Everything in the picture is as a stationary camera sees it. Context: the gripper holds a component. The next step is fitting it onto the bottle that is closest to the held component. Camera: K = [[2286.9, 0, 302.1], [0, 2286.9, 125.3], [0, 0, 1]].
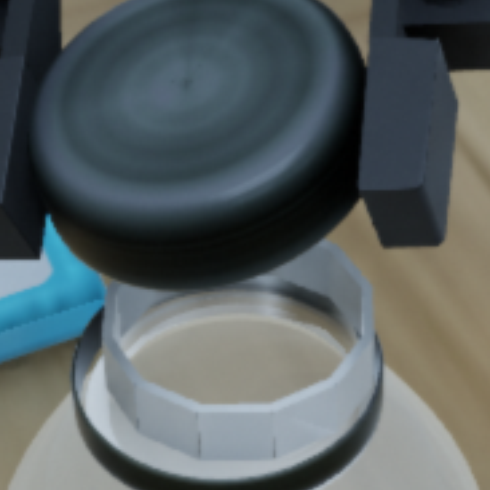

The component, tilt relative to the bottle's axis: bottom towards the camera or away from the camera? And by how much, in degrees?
Away, 5 degrees
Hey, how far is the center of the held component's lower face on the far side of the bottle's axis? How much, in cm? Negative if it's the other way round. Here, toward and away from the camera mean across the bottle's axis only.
-0.2
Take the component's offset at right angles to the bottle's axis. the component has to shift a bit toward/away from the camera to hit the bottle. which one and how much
away, 2 mm
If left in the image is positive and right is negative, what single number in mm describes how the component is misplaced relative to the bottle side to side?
+2 mm
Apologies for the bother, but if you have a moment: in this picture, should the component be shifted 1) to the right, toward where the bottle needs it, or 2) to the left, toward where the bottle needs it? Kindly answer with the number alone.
1
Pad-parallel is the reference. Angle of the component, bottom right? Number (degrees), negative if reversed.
+1
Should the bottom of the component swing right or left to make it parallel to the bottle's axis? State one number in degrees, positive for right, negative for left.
-13
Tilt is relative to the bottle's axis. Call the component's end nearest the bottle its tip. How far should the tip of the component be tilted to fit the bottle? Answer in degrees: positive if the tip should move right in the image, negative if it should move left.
-13°
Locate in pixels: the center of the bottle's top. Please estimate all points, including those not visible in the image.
[237, 312]
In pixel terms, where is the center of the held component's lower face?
[214, 158]
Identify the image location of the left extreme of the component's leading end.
[48, 191]
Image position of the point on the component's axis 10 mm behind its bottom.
[192, 101]
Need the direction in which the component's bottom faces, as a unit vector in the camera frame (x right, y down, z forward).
[0.23, 0.67, 0.71]
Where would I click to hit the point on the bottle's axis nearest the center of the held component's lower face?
[230, 148]
